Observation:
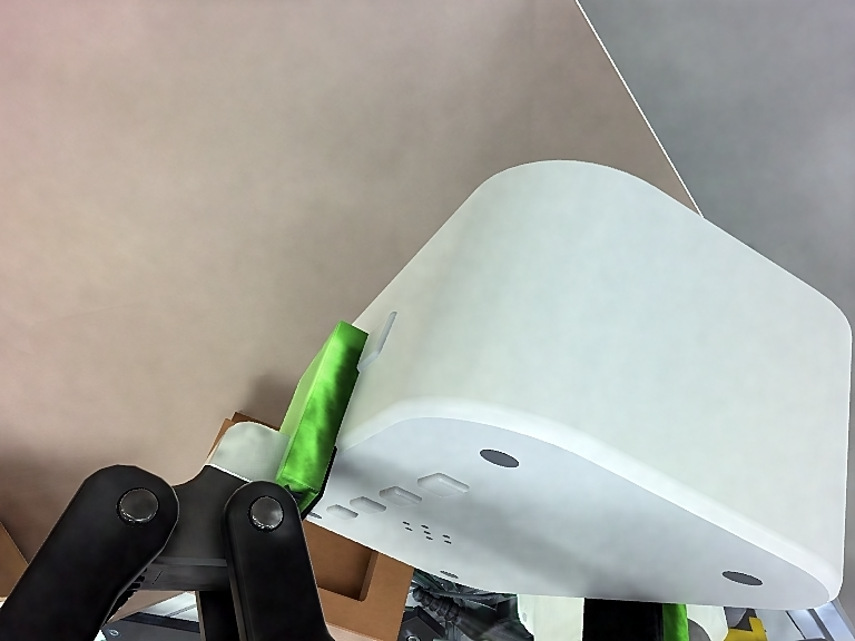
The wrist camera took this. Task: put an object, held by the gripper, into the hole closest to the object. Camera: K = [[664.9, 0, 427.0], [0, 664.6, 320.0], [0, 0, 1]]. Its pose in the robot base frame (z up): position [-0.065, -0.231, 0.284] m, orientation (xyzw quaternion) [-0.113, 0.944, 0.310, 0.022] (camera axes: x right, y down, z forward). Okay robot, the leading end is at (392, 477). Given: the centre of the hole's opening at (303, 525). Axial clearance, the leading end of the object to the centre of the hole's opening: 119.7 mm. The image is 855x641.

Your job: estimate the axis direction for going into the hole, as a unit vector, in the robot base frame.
[0.18, 0.93, -0.33]

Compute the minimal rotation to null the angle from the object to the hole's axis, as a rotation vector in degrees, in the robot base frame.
[9, 0, 6]

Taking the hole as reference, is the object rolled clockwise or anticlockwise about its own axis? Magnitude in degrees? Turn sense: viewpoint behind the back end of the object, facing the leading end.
Clockwise, 2.7°

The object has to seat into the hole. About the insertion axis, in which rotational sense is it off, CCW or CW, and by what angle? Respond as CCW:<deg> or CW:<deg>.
CW:2.7

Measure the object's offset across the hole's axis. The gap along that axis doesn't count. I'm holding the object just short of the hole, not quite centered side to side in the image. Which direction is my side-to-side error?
Rightward.

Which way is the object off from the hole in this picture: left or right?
right

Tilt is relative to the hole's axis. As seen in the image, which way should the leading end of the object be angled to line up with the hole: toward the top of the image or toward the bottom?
bottom

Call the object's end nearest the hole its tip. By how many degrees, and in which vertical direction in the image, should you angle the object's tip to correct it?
9.8° down

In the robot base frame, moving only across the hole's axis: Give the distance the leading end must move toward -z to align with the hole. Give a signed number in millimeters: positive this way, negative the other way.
9.8

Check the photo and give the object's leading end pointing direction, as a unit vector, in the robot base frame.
[0.28, 0.84, -0.46]

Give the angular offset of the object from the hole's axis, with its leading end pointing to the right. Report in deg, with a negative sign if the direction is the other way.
-4.2

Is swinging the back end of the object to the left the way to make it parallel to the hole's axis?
Yes

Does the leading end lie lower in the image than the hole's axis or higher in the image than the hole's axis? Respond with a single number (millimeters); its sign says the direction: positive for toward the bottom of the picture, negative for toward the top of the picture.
12.8

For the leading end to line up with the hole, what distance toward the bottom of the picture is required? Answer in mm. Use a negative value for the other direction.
-12.8
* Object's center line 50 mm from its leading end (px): (460, 453)
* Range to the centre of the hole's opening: 33.1 cm
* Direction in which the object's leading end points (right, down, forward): [-0.39, 0.32, 0.86]
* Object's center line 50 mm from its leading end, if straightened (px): (447, 418)
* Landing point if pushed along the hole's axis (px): (318, 554)
